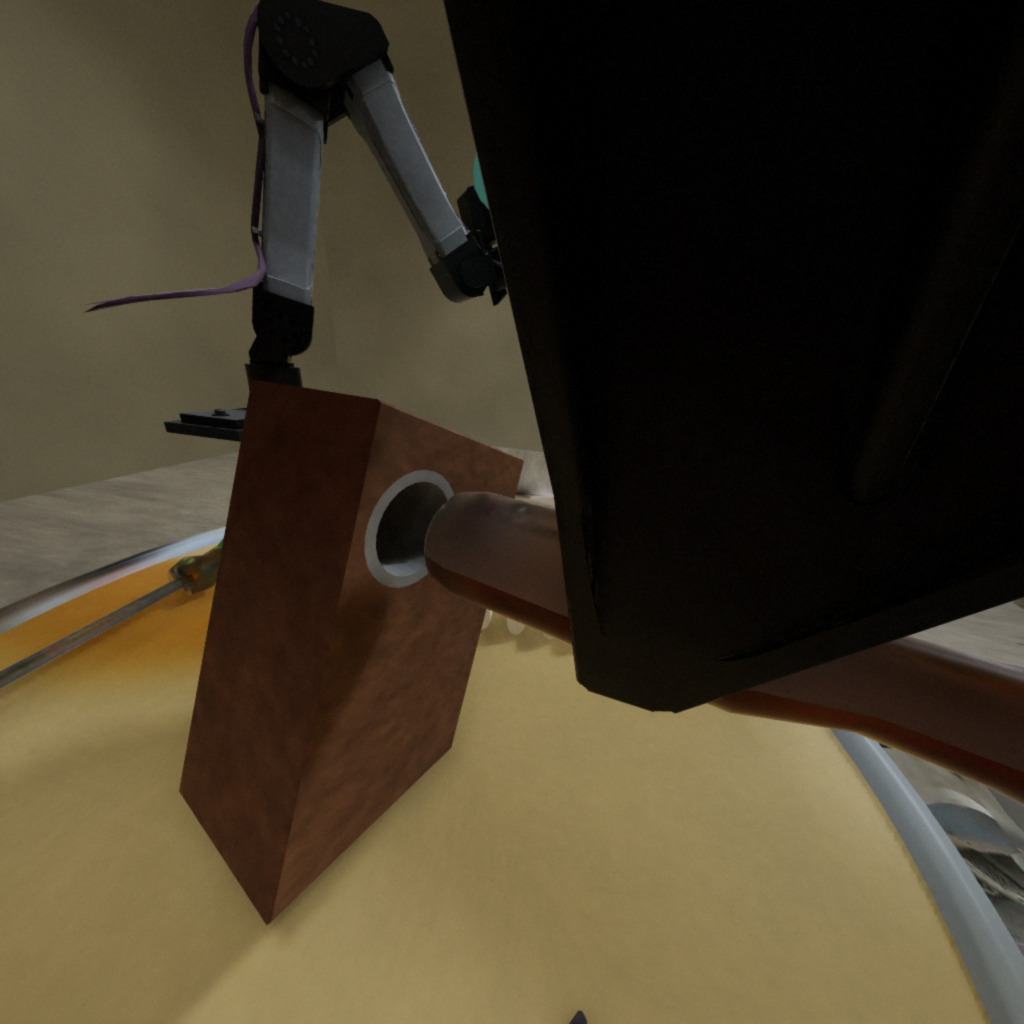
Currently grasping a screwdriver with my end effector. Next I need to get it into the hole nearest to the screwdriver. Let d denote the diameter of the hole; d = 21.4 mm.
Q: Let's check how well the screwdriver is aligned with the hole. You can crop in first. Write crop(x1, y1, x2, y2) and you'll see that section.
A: crop(310, 340, 570, 600)
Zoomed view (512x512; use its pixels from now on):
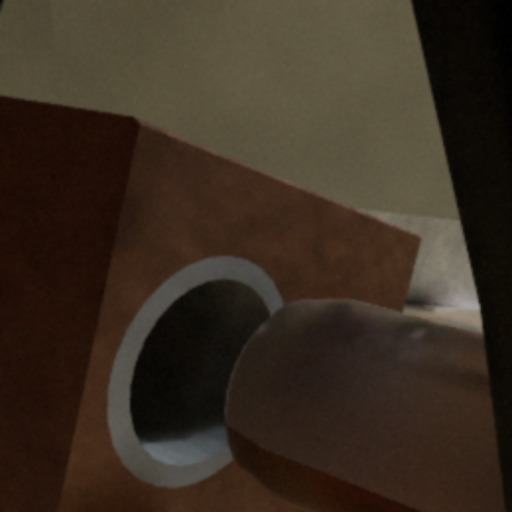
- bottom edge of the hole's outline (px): (172,465)
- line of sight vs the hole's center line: 50°
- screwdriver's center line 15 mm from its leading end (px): (404,427)
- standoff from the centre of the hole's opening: 10 mm
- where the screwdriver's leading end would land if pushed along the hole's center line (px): (206,357)
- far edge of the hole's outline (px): (264,393)
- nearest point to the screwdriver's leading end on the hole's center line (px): (278,399)

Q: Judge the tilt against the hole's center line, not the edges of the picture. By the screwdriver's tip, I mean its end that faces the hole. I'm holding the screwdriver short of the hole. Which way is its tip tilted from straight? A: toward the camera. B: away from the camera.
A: A
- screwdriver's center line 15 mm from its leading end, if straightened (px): (400,429)

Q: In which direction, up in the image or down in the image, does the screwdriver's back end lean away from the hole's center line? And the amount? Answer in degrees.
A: up, 1°
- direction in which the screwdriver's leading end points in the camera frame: [-0.88, -0.25, 0.40]

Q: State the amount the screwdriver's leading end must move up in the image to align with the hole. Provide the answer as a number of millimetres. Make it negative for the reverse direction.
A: -1

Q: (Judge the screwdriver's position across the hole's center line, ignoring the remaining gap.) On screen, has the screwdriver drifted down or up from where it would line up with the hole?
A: Up
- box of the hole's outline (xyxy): [130, 278, 274, 465]

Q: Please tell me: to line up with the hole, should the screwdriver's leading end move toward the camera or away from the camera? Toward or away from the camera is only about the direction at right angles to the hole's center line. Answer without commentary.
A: away
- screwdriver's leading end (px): (274,383)
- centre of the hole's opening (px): (211,373)
